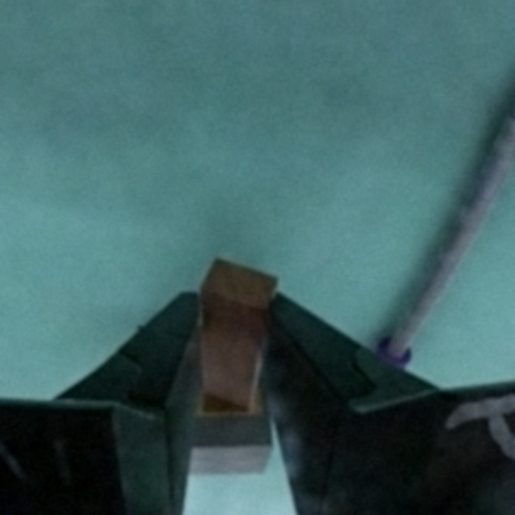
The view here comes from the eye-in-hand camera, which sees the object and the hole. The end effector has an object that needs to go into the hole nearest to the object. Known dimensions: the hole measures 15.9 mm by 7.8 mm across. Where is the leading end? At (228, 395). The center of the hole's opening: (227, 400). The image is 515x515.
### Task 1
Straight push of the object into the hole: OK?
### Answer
No. Twist the object 23° counterclockwise, as seen from its back end. Then guide it straight in.
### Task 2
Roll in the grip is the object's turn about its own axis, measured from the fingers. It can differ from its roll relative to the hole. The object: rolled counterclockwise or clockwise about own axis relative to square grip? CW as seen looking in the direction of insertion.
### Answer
Clockwise
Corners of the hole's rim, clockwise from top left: (200, 388), (254, 388), (255, 412), (200, 412)
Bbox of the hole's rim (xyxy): [200, 388, 255, 412]
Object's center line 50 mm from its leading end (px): (238, 293)
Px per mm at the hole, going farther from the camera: 3.1
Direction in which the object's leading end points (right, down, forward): [-0.02, 0.67, 0.74]
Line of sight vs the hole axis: 24°
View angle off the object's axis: 25°
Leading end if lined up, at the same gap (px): (228, 394)
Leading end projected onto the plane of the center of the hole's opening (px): (227, 401)
